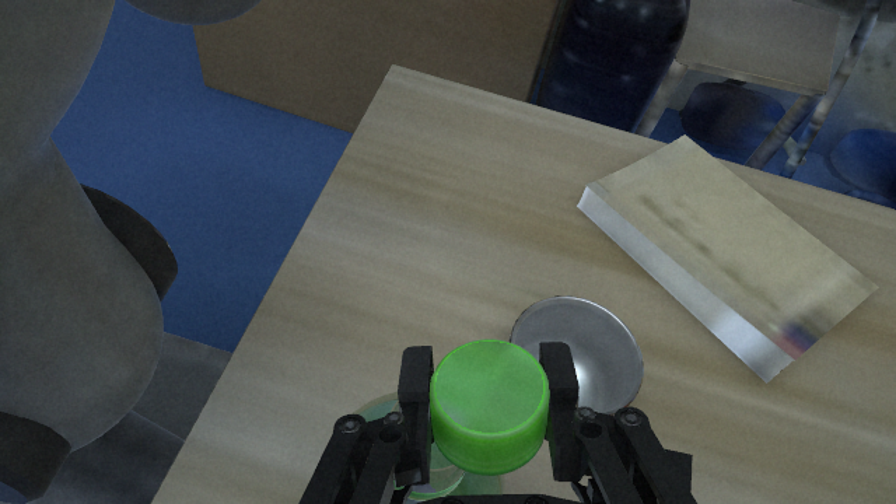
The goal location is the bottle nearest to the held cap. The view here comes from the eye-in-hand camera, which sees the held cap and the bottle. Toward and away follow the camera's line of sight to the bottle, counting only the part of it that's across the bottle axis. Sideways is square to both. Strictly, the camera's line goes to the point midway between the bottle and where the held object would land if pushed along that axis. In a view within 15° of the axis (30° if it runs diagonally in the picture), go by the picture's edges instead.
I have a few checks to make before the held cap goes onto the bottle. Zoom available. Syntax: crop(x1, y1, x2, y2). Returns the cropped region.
crop(330, 164, 670, 504)
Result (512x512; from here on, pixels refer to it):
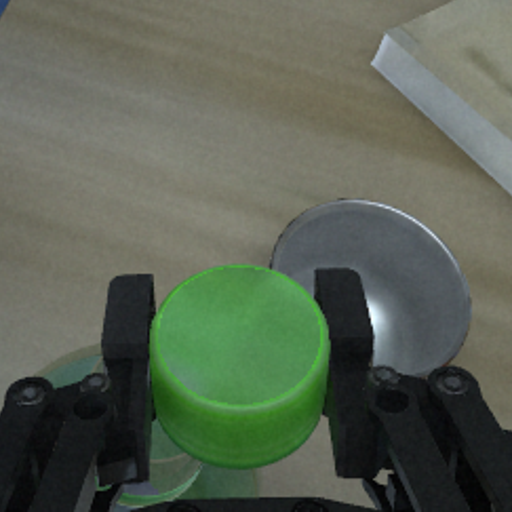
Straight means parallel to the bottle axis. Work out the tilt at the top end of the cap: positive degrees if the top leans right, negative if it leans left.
-14°
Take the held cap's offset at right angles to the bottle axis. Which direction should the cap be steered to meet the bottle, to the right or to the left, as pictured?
It should be steered to the left.
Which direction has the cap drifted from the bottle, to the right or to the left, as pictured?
It has drifted to the right.
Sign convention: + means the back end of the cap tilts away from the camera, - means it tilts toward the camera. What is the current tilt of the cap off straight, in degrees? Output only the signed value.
+4
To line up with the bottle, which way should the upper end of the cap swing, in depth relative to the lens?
Toward the lens
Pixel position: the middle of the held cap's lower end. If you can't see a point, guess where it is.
[238, 388]
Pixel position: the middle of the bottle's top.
[154, 398]
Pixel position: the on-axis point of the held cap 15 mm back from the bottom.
[236, 340]
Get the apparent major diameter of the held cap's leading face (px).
173 px
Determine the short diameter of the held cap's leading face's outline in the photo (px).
153 px
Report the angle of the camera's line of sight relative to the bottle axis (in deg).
22 degrees
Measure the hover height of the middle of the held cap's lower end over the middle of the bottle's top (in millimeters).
6.7 mm
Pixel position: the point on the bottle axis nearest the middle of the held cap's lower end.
[159, 384]
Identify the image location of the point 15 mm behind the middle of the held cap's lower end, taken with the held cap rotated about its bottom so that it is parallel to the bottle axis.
[255, 353]
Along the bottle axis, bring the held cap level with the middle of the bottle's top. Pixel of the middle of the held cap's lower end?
[231, 402]
